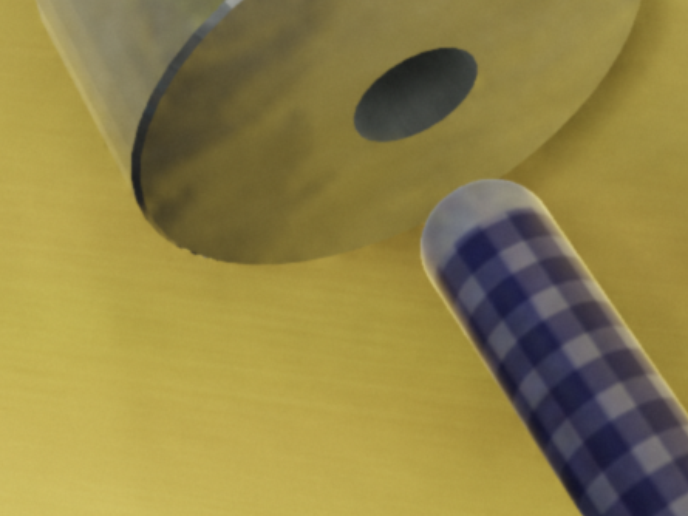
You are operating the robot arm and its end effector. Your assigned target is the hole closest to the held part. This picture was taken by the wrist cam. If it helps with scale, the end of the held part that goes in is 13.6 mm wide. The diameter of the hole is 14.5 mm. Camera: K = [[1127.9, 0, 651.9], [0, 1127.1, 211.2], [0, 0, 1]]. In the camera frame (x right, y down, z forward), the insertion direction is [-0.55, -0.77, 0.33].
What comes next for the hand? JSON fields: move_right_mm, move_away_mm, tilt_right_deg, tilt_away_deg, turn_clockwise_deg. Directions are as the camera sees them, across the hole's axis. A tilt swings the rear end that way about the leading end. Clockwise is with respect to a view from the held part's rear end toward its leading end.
{"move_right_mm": 2.1, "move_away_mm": -1.9, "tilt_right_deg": 0, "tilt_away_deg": 9, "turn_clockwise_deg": 0}

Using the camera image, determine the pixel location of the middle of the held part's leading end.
[461, 201]

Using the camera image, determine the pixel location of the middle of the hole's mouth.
[417, 96]

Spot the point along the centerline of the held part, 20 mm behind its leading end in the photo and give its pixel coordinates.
[555, 347]

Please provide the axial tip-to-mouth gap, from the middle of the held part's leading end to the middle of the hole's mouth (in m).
0.0122

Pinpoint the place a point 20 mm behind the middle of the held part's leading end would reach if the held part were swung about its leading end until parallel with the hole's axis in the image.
[562, 357]

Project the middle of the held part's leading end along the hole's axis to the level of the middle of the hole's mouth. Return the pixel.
[404, 114]

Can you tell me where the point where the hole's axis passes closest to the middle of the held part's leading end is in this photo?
[474, 183]
